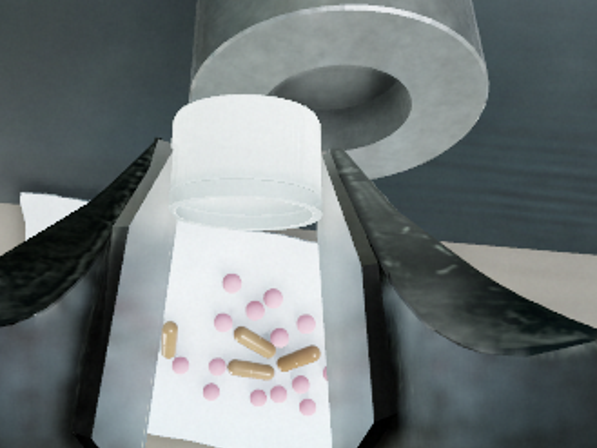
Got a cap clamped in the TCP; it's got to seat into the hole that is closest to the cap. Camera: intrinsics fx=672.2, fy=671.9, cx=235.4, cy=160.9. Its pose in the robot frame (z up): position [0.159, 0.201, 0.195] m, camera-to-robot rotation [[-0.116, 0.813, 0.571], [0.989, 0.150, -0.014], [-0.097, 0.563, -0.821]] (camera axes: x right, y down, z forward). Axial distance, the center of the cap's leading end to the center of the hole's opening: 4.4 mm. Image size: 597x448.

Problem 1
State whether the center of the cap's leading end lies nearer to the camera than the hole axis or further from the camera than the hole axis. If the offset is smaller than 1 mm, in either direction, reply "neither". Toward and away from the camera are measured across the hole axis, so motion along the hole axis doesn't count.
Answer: Nearer
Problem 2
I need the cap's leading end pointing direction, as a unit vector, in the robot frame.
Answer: [-0.61, -0.11, -0.79]
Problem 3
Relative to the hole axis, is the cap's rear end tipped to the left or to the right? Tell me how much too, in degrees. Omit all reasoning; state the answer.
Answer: 1.7 degrees left
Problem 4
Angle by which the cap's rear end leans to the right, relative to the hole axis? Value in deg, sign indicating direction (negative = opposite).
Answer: -1.7
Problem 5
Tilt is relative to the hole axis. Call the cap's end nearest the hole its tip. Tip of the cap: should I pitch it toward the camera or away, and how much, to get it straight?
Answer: Away, 14.0°
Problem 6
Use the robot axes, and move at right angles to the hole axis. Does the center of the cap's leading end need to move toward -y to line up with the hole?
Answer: No
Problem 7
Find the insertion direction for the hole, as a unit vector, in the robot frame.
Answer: [-0.40, -0.11, -0.91]
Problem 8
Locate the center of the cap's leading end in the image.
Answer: [246, 120]
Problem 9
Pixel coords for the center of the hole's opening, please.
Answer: [335, 112]
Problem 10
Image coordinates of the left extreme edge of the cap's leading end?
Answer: [174, 119]
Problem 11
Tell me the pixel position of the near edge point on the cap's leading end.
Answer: [240, 90]
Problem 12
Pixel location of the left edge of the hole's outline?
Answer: [260, 114]
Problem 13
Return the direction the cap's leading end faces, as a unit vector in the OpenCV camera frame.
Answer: [0.04, -0.95, 0.30]
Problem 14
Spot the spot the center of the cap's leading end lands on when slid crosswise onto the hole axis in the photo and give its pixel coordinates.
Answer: [336, 128]
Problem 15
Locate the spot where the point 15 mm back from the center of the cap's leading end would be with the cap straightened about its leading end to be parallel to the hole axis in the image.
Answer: [245, 180]
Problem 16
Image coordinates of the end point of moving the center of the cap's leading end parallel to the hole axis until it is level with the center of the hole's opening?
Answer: [247, 103]
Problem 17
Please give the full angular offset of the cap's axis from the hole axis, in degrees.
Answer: 14.1
